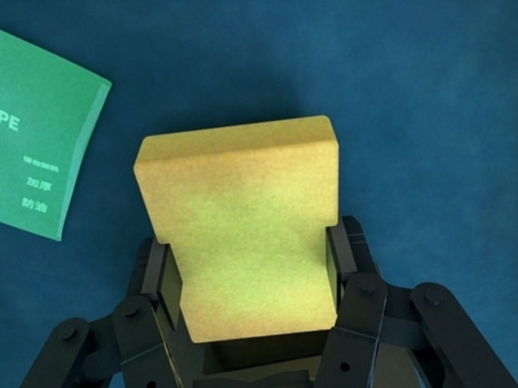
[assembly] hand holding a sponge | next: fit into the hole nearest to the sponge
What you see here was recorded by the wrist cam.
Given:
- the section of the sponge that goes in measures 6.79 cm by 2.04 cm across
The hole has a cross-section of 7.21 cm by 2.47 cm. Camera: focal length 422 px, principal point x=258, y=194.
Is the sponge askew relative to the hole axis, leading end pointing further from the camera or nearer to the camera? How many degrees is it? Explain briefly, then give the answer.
Leading end at x=263, y=318
50 mm back along its center line: x=249, y=244
If it were straight, that would be at x=232, y=240
The difference has a component of 9.1 px nearer to the camera
At about 1.48 px/mm, that's 9.1 / 1.48 = 6.1 mm
Its tail end leans asin(6.1 / 50) = 7° that way, so its leading end points further from the camera
Answer: further, 7 deg

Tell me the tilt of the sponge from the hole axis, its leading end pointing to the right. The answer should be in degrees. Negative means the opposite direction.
-6
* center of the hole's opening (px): x=272, y=341
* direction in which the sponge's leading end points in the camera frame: [0.12, 0.78, 0.61]
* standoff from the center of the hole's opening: 17.4 mm
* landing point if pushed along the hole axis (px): x=272, y=341
